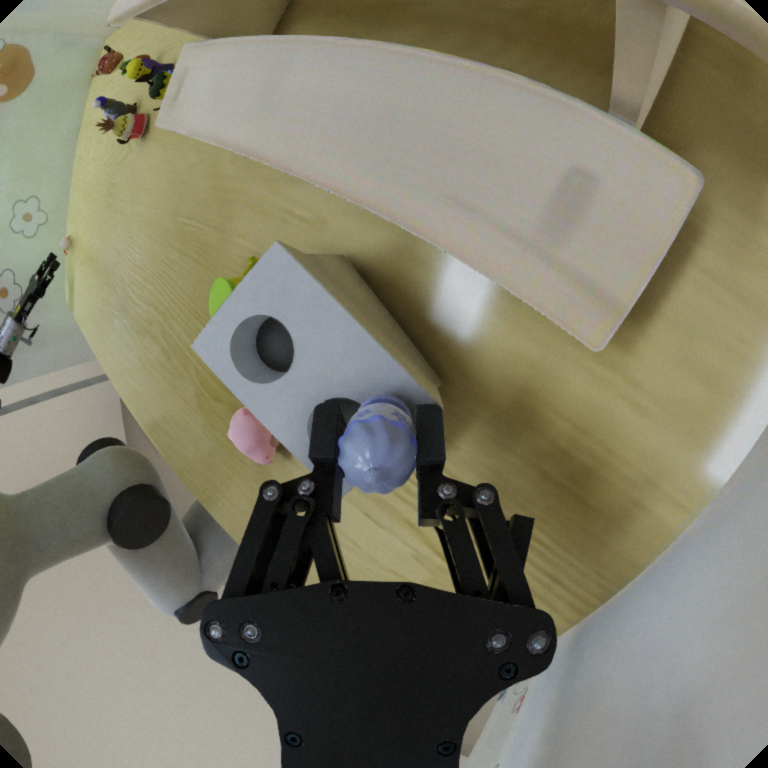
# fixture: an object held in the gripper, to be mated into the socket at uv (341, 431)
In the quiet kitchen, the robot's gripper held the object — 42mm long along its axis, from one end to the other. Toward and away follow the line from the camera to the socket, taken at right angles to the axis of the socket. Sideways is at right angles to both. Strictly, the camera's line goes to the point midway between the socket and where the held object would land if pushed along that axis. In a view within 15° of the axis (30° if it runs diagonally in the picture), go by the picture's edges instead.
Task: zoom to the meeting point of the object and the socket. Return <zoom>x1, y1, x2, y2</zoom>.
<zoom>260, 270, 530, 540</zoom>
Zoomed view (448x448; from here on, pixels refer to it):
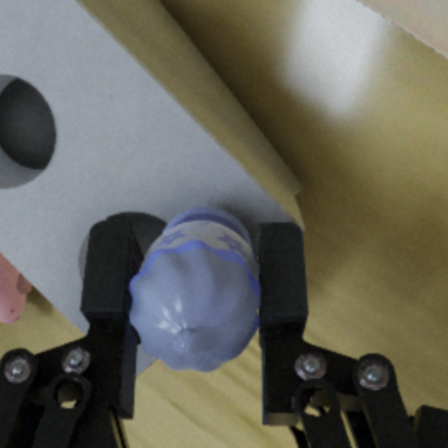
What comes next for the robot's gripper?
Tilt the object's back end 3.4° to the near side, pivoting on its leading end. Shift the object 0.0128 m left and 0.0116 m to the far side. Then push it straight in.
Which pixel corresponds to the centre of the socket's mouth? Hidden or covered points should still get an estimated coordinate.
[135, 268]
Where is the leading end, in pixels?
[205, 249]
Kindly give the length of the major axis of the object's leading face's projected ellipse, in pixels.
92 px
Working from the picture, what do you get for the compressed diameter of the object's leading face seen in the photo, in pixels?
85 px
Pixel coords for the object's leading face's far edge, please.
[188, 287]
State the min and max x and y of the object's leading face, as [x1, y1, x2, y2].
[160, 205, 251, 291]
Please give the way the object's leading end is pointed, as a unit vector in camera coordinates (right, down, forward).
[0.07, -0.27, 0.96]
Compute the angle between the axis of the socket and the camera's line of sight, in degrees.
22.3°
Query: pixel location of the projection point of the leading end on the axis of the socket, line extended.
[132, 272]
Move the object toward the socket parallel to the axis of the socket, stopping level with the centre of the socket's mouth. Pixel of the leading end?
[206, 245]
